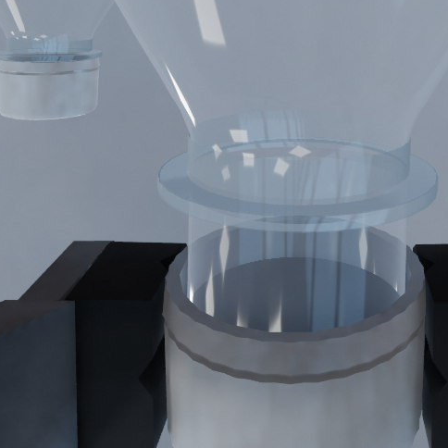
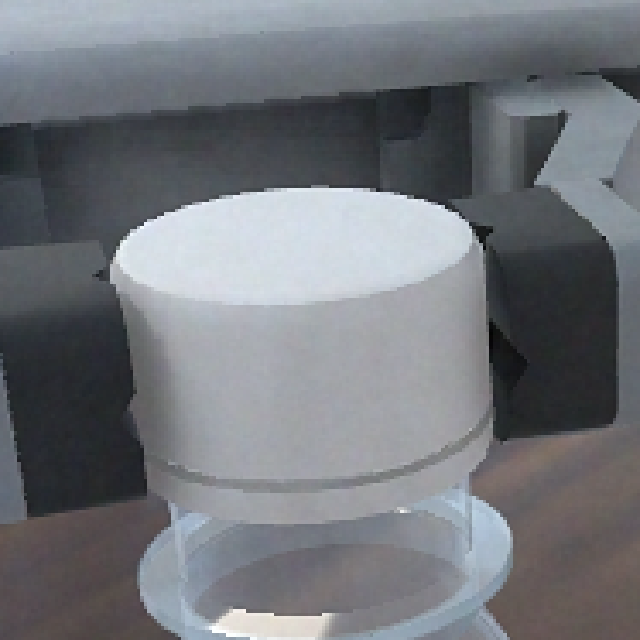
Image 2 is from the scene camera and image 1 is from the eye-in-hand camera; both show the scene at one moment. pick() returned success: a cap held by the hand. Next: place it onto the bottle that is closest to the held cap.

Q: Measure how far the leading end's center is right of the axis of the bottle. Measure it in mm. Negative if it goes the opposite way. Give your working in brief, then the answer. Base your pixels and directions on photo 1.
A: Leading end at (296, 265), bottle at (299, 184)
Gap along the axis ≈ 9.9 mm
Pushed straight on, it lands at (298, 184)
Its miss has a component of 1.1 px left
Scale that way ≈ 8.26 px/mm
Offset = 1.1 / 8.26 = 0.1 mm
So: -0.1

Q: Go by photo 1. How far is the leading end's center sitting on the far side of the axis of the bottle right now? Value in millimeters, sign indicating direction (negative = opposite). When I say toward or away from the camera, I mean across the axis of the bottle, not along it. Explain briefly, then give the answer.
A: Leading end at (296, 265), bottle at (299, 184)
Gap along the axis ≈ 9.9 mm
Pushed straight on, it lands at (298, 184)
Its miss has a component of 0.4 px closer to the camera
Scale that way ≈ 2.55 px/mm
Offset = 0.4 / 2.55 = 0.2 mm
So: -0.2

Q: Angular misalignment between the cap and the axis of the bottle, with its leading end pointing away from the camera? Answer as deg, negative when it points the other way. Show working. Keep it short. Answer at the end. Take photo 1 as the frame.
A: Leading end at (296, 265)
10 mm back along its center line: (296, 345)
If it were straight, that would be at (294, 347)
The difference has a component of 1.9 px farther from the camera
At about 4.71 px/mm, that's 1.9 / 4.71 = 0.4 mm
Its tail end leans asin(0.4 / 10) = 2° that way, so its leading end points closer to the camera
So: -2

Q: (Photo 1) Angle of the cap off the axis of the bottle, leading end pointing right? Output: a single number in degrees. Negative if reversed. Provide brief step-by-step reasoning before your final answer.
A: Leading end at (296, 265)
10 mm back along its center line: (296, 345)
If it were straight, that would be at (294, 347)
The difference has a component of 1.3 px right
At about 8.22 px/mm, that's 1.3 / 8.22 = 0.2 mm
Its tail end leans asin(0.2 / 10) = 1° that way, so its leading end points left
So: -1
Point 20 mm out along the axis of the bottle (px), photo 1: (295, 348)
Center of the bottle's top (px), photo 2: (326, 544)
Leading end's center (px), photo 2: (313, 441)
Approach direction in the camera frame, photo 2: [0.04, 0.89, 0.46]
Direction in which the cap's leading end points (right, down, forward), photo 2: [0.02, 0.87, 0.49]
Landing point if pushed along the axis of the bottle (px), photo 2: (324, 543)
